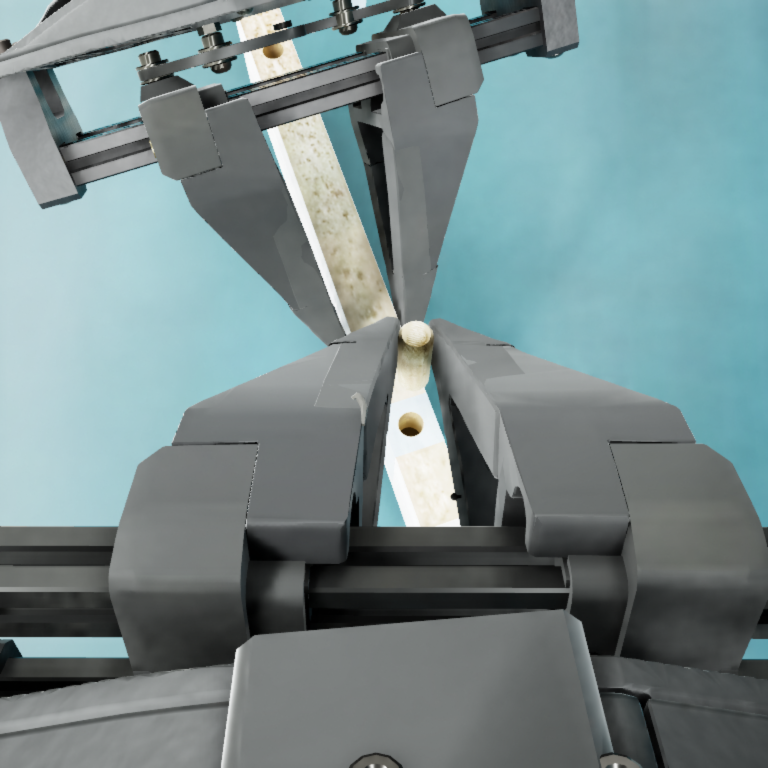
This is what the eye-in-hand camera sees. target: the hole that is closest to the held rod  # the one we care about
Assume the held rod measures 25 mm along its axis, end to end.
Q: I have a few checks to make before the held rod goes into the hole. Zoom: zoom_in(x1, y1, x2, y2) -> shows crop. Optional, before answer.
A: zoom_in(290, 280, 480, 470)
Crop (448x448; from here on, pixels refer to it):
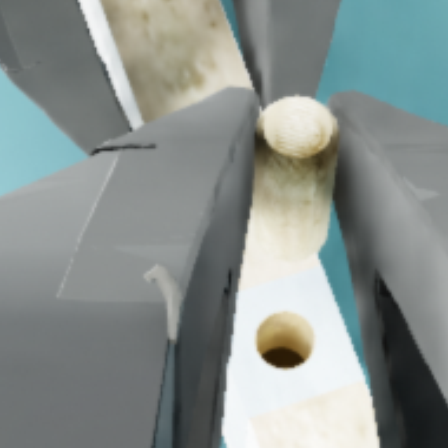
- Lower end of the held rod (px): (289, 233)
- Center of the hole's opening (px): (285, 340)
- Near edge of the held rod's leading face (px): (286, 267)
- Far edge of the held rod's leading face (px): (292, 199)
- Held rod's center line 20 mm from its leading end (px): (296, 149)
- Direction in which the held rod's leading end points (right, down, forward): [0.00, 0.39, 0.92]
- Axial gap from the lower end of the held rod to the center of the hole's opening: 48.6 mm
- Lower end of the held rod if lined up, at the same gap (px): (298, 213)
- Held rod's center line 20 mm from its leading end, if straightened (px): (295, 162)
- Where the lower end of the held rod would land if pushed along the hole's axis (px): (278, 356)
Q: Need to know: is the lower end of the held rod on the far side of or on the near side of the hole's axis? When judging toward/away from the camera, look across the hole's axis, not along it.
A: Near side
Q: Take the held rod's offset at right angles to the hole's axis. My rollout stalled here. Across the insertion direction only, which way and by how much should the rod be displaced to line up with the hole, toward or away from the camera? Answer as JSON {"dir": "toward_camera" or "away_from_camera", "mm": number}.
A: {"dir": "away_from_camera", "mm": 2.4}
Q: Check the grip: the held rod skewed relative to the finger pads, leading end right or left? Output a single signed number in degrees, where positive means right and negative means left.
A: 0
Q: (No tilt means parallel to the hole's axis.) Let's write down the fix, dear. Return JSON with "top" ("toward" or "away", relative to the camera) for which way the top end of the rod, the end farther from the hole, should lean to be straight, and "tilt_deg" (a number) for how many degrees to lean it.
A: {"top": "toward", "tilt_deg": 4}
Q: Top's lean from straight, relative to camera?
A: 4° away from the camera.
